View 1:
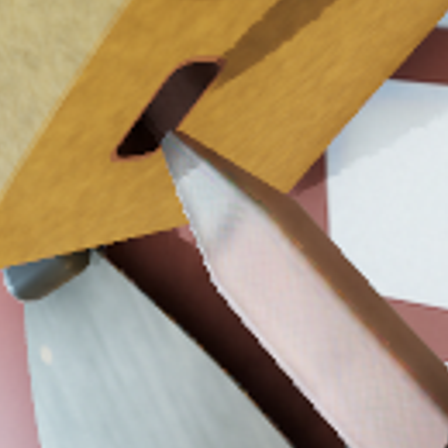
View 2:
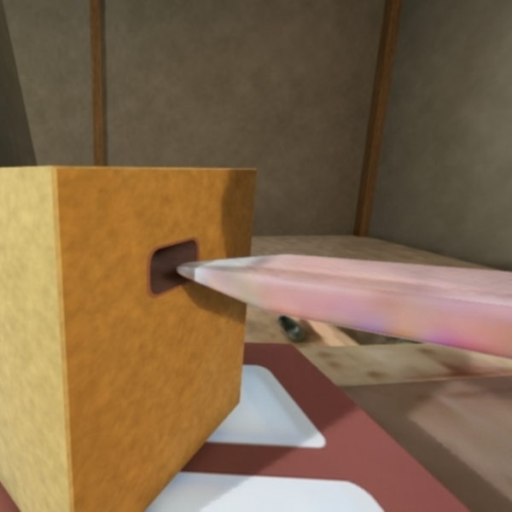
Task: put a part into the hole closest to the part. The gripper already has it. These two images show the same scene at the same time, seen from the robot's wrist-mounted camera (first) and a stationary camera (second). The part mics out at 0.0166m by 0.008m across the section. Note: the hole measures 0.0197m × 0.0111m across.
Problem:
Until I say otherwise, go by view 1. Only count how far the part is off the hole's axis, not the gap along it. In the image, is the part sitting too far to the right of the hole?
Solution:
No
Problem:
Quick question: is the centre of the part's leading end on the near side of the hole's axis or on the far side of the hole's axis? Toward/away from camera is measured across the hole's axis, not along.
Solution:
far side
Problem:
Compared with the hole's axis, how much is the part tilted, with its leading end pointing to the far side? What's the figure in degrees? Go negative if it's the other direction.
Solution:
6
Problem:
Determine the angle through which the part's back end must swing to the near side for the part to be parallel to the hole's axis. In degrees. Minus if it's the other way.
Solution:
-6
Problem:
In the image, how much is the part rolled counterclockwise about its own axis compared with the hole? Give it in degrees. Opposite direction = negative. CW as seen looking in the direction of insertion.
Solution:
2
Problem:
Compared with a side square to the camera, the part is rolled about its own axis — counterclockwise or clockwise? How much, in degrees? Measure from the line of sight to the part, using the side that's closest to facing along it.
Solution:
35° counterclockwise
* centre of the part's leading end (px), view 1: [167, 135]
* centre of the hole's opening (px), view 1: [167, 110]
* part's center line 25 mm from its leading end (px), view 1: [270, 261]
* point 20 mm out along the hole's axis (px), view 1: [247, 214]
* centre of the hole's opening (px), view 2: [175, 265]
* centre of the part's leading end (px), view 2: [179, 268]
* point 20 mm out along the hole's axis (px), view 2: [255, 284]
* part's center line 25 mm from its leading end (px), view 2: [295, 283]
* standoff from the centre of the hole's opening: 2.7 mm
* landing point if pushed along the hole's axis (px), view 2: [170, 265]
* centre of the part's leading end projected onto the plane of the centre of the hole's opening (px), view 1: [157, 121]
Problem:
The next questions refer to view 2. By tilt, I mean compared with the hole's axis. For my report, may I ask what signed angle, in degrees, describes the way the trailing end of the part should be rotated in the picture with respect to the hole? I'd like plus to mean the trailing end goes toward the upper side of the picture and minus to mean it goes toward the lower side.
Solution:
-5°
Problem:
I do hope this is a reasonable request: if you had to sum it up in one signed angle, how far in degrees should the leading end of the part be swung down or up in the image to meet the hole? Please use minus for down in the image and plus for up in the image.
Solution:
+5°
